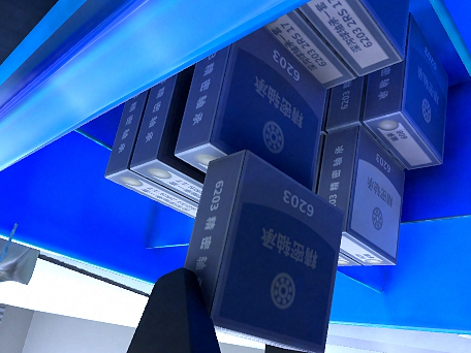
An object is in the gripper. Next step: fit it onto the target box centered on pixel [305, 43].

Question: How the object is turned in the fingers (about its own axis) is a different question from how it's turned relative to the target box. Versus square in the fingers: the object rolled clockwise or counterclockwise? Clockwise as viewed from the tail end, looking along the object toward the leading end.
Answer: Counterclockwise
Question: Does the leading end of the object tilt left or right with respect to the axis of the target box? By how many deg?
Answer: Right, 1.2°
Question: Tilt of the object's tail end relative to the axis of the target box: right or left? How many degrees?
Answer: Left, 1.2°
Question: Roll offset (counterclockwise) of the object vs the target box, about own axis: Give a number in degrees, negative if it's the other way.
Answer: 3.4
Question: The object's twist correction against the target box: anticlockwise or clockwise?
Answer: The twist correction is clockwise.
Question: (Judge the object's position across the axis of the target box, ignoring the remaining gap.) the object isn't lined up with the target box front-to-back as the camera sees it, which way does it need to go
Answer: forward, toward the camera
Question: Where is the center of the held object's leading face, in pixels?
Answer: (281, 188)
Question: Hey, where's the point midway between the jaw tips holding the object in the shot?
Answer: (242, 296)
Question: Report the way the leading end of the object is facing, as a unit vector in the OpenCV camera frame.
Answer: [0.19, -0.95, 0.25]
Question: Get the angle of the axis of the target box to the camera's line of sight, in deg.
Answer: 49.1°
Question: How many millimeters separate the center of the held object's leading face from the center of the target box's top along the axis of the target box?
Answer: 45.9 mm
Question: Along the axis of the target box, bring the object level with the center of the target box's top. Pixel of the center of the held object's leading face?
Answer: (303, 60)
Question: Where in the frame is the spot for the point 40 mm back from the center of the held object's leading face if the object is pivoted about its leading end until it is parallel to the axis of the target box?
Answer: (259, 319)
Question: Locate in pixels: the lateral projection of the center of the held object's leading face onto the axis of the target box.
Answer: (283, 177)
